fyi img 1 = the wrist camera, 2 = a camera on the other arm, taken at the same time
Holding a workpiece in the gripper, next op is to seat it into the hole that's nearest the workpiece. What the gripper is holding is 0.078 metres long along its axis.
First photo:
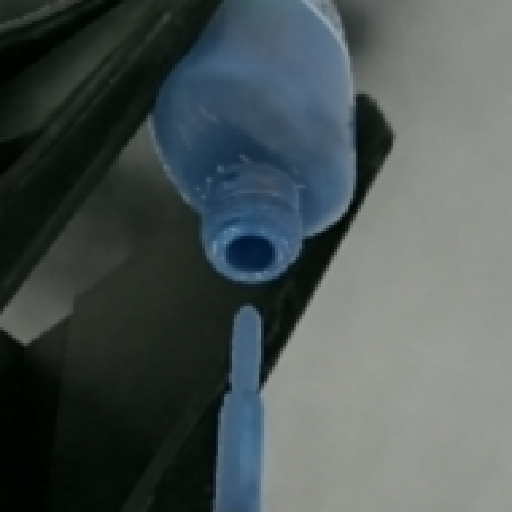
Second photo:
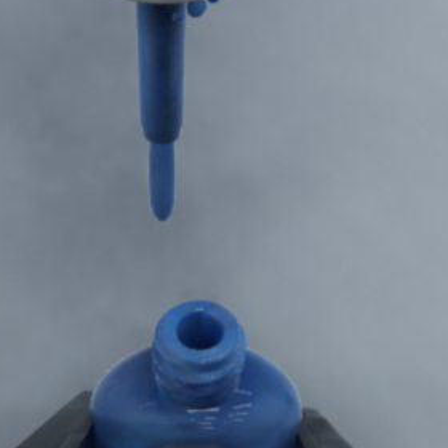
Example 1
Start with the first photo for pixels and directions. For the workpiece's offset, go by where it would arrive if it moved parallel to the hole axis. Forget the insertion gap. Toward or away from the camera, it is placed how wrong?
Too much toward the camera
